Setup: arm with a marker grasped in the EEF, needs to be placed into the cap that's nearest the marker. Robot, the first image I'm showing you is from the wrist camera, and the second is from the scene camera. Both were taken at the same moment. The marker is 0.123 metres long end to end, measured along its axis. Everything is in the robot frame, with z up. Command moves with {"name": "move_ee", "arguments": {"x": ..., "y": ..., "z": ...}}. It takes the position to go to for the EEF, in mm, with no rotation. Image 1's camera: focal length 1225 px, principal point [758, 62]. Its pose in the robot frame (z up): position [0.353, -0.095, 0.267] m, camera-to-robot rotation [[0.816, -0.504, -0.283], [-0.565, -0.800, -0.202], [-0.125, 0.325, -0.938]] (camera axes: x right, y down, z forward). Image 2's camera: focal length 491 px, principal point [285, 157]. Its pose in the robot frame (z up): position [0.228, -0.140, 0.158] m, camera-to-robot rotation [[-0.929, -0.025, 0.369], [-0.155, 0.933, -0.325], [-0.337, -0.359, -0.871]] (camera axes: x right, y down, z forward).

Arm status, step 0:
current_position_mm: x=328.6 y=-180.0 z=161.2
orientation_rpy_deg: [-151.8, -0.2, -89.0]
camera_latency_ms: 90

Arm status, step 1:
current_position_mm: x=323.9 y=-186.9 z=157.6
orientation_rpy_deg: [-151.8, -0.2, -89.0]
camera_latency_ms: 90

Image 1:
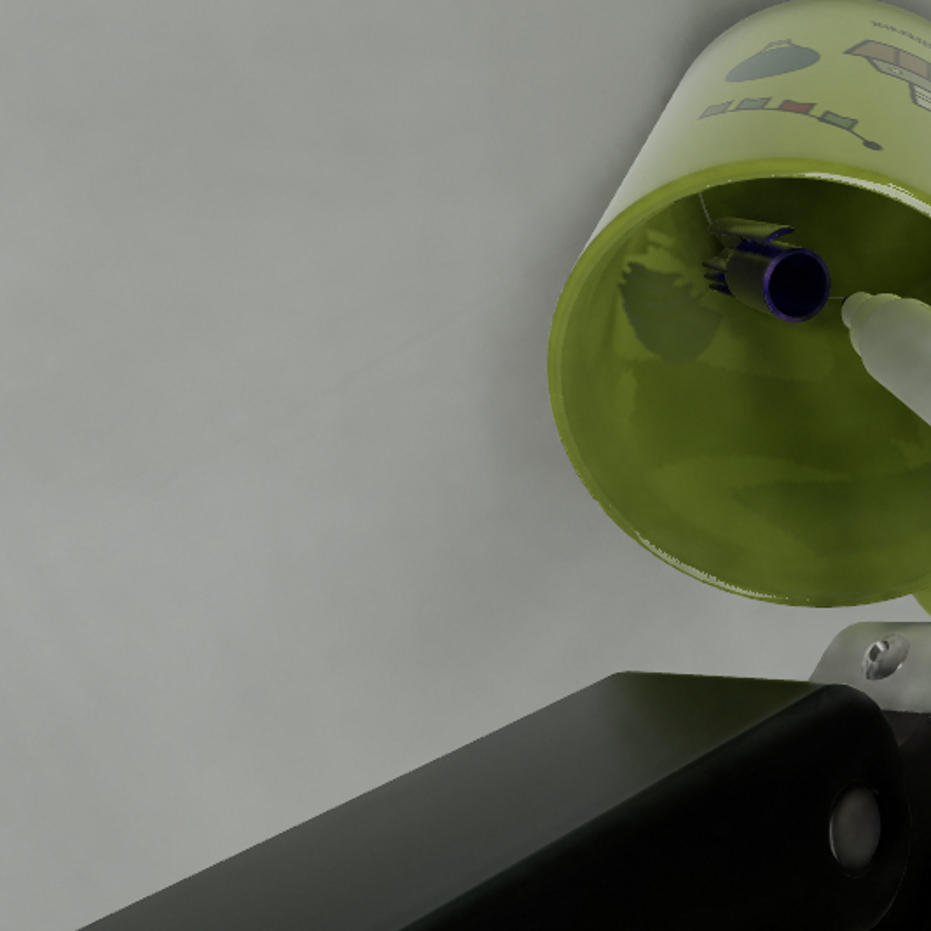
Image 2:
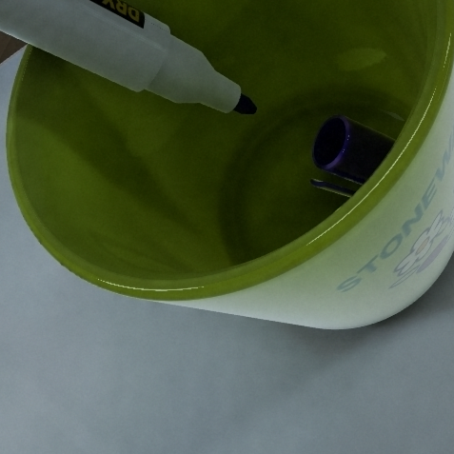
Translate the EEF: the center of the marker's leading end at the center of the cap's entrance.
{"name": "move_ee", "arguments": {"x": 310.5, "y": -187.0, "z": 138.9}}
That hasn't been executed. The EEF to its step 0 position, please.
{"name": "move_ee", "arguments": {"x": 328.6, "y": -180.0, "z": 161.2}}
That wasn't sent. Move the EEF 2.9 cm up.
{"name": "move_ee", "arguments": {"x": 323.9, "y": -186.9, "z": 186.6}}
